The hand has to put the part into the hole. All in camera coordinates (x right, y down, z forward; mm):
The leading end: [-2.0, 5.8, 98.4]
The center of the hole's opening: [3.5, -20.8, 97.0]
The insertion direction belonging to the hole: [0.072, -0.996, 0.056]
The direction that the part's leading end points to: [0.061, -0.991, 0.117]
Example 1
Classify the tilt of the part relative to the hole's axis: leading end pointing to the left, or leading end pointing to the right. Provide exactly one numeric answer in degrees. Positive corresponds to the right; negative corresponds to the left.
-1
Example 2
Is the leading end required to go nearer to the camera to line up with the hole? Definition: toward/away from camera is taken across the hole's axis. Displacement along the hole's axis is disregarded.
Yes
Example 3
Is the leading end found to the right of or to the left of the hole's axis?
Left
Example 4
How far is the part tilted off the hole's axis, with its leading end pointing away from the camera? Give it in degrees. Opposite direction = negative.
4
